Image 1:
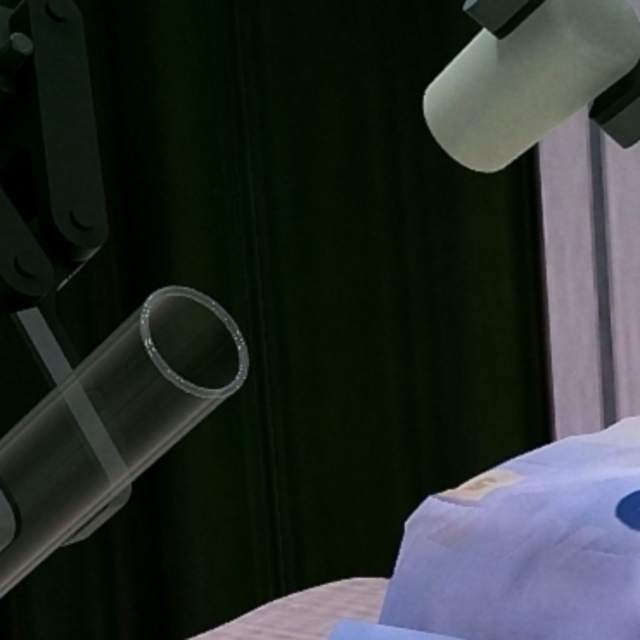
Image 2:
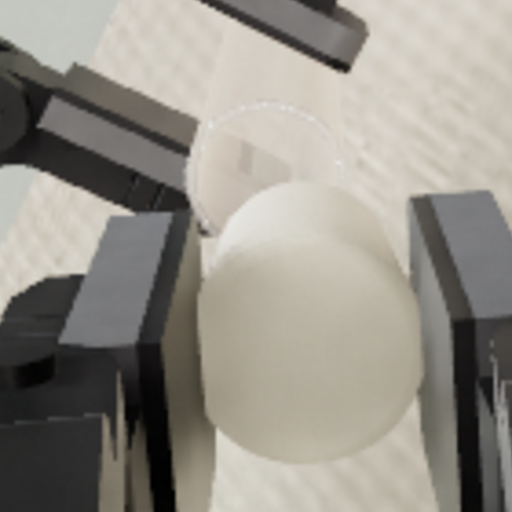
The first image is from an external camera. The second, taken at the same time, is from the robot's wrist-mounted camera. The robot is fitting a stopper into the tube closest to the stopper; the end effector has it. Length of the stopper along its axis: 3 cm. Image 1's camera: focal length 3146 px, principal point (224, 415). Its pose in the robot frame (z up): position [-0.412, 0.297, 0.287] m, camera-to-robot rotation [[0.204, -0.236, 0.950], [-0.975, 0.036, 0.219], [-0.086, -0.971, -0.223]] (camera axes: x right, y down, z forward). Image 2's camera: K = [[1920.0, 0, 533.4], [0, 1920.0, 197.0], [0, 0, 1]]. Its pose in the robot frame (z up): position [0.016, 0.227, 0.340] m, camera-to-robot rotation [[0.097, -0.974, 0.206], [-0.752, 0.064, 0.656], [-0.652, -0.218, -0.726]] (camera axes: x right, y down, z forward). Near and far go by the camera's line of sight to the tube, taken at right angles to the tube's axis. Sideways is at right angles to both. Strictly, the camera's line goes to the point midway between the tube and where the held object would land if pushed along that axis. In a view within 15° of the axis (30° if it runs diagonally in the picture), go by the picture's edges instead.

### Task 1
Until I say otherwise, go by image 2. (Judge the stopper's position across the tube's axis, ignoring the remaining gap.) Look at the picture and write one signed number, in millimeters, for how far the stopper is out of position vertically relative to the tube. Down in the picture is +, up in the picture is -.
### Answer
-6 mm
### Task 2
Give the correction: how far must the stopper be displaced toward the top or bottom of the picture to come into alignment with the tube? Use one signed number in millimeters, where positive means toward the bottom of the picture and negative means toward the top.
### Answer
+6 mm
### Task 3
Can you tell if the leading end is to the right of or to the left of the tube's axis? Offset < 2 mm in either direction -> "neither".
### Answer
right
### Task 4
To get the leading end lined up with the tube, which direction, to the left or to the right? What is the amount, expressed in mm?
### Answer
left, 5 mm
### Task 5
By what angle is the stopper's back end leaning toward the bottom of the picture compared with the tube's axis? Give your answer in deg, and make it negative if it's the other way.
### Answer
-1
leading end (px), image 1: (463, 129)
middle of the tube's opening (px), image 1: (196, 340)
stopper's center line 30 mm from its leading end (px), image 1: (595, 10)
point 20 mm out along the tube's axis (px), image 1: (267, 274)
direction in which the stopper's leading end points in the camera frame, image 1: [-0.57, 0.50, 0.66]
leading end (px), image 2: (304, 263)
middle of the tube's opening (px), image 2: (267, 180)
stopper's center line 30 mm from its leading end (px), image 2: (307, 354)
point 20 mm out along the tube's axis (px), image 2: (263, 218)
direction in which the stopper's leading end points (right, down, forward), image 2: [-0.12, -0.21, 0.97]
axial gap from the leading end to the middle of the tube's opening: 61 mm
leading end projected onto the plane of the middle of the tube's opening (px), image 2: (305, 135)
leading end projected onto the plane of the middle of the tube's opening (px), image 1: (232, 339)
